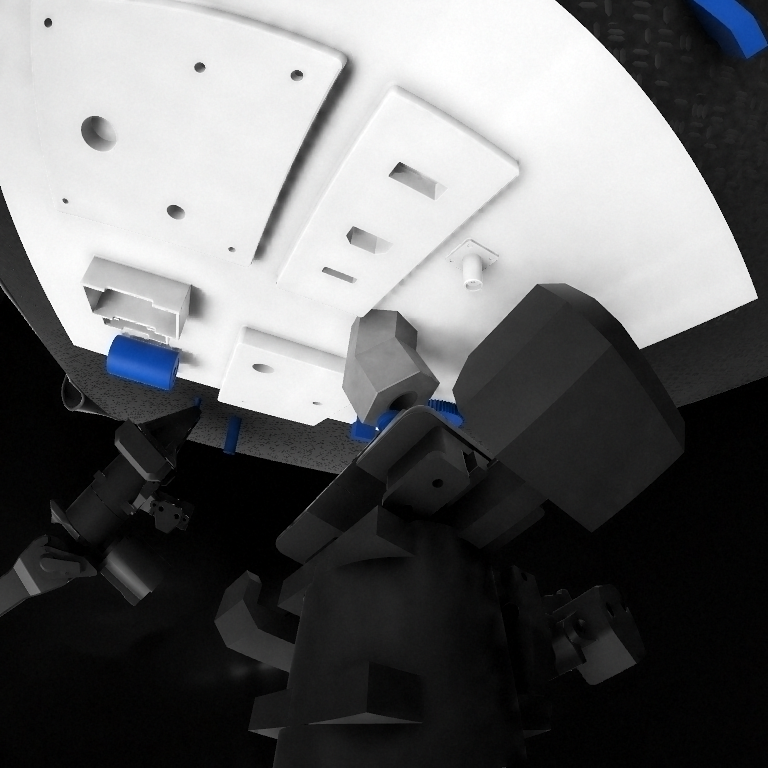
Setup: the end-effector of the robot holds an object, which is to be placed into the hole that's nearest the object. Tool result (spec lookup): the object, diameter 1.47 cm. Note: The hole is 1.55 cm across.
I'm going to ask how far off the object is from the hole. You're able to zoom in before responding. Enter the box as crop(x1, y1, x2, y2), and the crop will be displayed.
crop(320, 340, 430, 450)
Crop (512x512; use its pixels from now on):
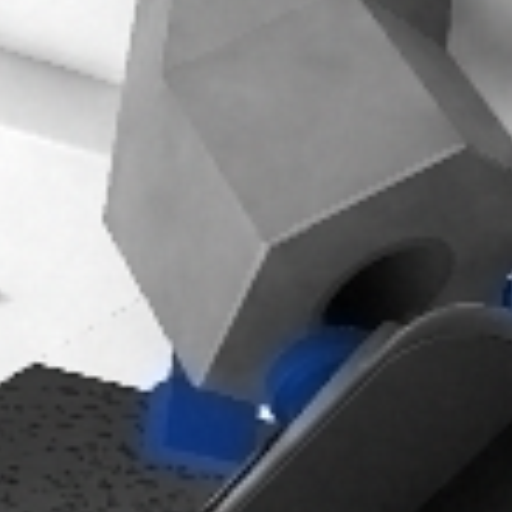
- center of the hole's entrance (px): [382, 294]
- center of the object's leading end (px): [327, 373]
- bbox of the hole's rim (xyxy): [322, 247, 441, 339]
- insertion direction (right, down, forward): [-0.46, -0.71, 0.53]
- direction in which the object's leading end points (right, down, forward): [-0.27, -0.63, 0.73]
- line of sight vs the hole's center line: 62°
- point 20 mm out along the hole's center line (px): [471, 430]
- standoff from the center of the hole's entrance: 7.1 mm
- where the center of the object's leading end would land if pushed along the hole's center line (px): [297, 324]

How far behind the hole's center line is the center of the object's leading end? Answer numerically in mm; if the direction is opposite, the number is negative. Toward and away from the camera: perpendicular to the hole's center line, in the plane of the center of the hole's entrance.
-4.7

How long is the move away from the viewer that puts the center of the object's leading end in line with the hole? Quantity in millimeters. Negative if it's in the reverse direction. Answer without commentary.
4.7

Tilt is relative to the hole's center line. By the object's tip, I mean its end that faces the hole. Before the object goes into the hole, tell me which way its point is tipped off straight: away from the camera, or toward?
Away

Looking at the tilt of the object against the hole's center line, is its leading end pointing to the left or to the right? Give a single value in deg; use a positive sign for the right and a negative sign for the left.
7

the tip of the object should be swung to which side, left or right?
left
